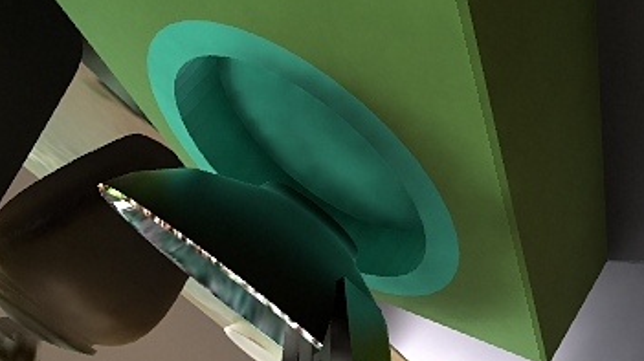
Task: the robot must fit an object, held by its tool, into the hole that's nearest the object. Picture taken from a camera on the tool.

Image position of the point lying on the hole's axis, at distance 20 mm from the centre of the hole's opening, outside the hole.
x=245, y=243
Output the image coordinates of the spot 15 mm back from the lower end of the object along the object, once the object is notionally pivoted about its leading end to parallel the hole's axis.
x=275, y=266
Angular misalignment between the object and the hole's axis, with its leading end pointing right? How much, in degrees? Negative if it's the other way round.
+0.9
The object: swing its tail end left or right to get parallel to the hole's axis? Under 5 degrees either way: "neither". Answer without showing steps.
neither
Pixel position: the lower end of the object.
x=311, y=220
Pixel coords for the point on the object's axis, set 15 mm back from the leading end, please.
x=273, y=267
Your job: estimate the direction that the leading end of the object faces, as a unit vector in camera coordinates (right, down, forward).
[0.61, -0.78, 0.16]
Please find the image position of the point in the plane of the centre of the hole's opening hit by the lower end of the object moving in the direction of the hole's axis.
x=320, y=209
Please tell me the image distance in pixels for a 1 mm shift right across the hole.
4.1
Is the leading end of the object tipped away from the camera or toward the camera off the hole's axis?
toward
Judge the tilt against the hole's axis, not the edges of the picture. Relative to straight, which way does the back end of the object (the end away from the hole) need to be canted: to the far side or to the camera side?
Camera side
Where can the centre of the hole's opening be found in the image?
x=294, y=181
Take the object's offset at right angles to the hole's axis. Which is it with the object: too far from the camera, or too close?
Too far from the camera, 3.4 mm.
